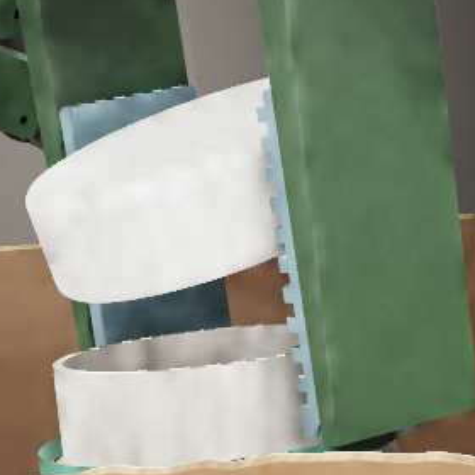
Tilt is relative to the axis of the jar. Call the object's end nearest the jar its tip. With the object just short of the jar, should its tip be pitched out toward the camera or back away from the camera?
Out toward the camera
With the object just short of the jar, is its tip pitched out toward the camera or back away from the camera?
Back away from the camera
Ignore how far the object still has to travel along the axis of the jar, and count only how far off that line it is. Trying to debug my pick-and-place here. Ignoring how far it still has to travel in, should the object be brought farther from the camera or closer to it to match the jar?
Closer
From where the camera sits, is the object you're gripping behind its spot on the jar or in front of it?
Behind
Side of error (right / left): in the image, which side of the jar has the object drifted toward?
Right
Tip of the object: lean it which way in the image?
Left
